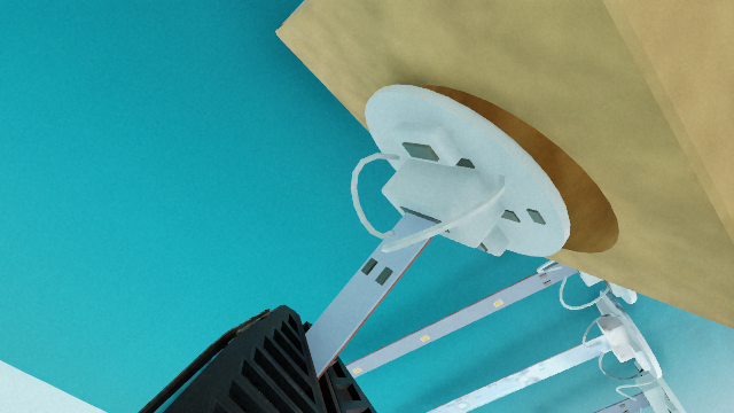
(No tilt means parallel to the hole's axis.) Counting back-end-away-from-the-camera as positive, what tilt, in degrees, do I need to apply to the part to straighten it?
4 degrees

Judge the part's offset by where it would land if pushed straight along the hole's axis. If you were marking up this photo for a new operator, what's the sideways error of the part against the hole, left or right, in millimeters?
Left, 5.3 mm

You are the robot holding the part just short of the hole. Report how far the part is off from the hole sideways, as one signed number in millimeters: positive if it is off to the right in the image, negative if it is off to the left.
-5.3 mm
